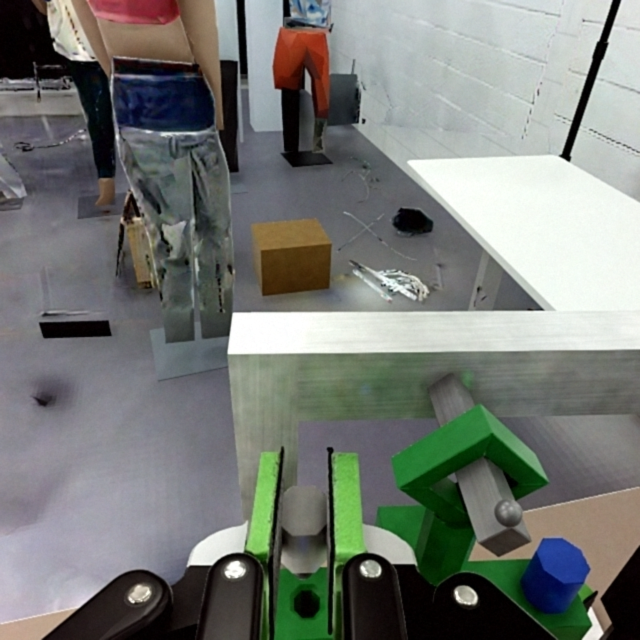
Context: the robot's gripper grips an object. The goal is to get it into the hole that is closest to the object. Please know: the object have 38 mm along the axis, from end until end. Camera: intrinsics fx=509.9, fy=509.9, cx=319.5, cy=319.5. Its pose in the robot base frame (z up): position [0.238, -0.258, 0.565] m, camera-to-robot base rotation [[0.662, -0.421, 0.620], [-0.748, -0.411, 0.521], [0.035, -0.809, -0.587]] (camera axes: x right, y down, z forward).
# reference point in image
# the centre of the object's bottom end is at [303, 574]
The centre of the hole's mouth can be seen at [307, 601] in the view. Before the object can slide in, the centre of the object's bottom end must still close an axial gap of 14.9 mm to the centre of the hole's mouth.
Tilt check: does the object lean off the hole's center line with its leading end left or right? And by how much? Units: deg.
right, 1°
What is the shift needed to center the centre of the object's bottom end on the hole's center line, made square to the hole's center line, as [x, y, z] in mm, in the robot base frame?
[0.0, -2.3, 0.0]
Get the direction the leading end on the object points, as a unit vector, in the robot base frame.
[0.03, 0.01, -1.00]
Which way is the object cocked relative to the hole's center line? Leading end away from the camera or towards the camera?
away
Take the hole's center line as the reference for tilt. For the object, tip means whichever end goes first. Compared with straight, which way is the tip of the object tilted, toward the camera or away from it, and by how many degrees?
Away from the camera, 2°
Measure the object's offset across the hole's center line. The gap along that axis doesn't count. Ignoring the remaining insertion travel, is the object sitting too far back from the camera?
Yes.
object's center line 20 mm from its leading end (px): [303, 542]
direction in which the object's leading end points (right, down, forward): [-0.02, 0.79, 0.61]
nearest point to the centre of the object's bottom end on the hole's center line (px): [308, 579]
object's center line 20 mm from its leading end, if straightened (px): [304, 540]
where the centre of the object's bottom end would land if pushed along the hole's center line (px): [302, 597]
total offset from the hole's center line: 2.3 mm
